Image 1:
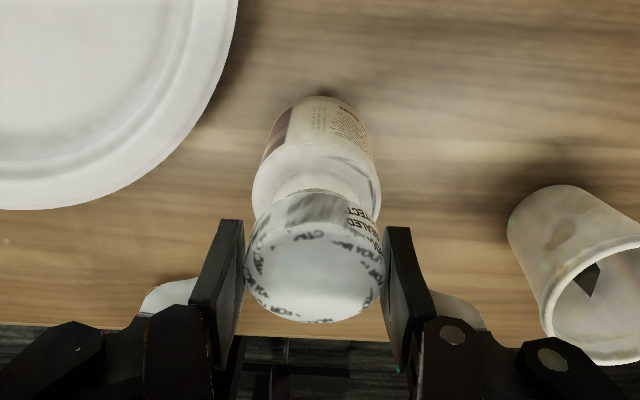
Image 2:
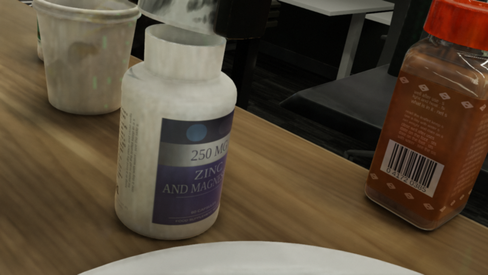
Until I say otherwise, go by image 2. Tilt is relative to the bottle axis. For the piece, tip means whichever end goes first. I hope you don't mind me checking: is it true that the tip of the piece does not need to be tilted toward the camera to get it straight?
Yes
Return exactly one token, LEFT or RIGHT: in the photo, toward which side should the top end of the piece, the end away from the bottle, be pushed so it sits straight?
LEFT
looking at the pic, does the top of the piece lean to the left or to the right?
right
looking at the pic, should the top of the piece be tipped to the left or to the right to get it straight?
left
